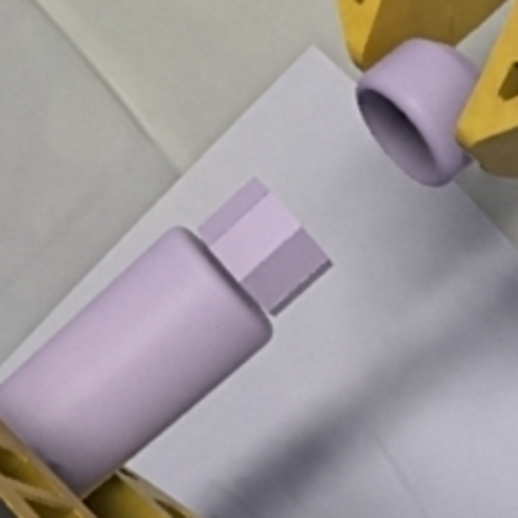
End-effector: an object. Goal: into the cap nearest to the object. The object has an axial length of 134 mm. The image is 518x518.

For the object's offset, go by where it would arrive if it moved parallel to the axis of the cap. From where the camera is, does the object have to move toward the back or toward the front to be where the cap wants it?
back

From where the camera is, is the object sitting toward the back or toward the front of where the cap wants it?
front

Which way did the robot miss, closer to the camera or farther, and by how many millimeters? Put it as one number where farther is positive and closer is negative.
-9 mm

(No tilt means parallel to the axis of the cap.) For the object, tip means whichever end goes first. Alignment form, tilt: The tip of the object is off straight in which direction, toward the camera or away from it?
The tip is off straight by 10° toward the camera.

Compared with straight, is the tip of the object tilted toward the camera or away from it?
The tip is tilted 10° toward the camera.

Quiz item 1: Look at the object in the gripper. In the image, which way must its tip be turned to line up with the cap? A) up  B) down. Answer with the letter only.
B

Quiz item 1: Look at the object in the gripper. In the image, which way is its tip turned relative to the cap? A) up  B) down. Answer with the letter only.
A
